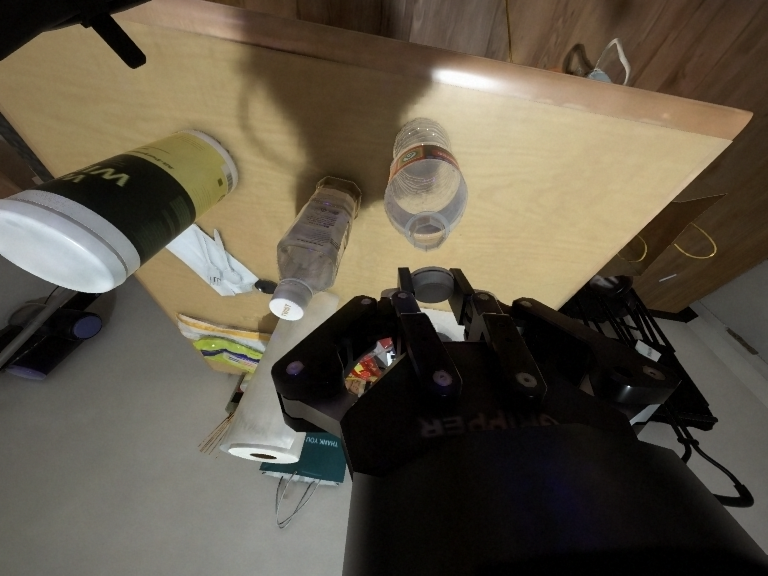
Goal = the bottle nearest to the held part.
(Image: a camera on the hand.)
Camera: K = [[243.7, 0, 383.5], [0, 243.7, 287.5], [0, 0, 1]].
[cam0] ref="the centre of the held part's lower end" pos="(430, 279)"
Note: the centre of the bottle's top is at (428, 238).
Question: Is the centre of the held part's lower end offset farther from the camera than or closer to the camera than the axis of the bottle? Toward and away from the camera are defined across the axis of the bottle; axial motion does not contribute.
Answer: Farther

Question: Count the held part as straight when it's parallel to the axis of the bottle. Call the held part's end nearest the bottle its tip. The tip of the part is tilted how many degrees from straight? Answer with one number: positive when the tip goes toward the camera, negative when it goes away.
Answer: +9.2°

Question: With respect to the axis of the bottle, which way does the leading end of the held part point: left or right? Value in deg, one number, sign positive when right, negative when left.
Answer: -2.3
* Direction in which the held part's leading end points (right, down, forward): [0.02, -0.81, 0.59]
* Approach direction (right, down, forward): [0.09, -0.71, 0.70]
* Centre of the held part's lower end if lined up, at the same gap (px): (429, 260)
